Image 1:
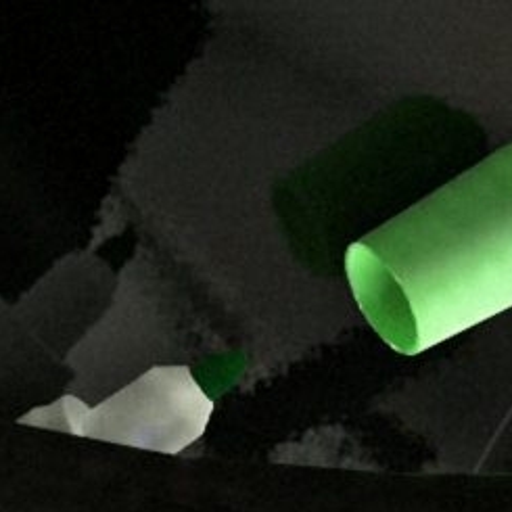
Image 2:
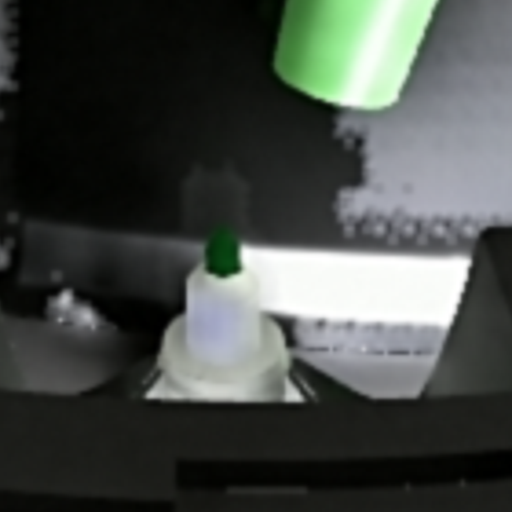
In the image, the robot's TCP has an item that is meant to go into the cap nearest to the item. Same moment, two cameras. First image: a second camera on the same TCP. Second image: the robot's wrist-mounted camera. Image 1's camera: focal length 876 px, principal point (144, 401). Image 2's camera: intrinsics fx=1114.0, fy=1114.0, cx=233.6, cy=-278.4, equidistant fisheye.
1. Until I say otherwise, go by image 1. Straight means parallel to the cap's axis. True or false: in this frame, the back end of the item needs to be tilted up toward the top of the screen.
True
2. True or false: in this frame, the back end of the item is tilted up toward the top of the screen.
False
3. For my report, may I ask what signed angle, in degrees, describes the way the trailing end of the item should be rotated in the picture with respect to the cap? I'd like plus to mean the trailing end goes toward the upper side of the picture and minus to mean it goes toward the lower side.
+5°
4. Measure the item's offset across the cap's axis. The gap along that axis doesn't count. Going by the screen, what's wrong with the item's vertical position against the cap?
It's high
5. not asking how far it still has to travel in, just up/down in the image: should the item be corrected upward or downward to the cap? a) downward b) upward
a
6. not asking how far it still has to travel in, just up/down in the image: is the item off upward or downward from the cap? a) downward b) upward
b
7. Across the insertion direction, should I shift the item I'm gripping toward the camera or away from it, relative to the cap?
I should shift it away from the camera.
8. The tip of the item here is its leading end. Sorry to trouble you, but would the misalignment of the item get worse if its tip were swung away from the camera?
No
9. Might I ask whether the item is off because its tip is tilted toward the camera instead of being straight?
Yes
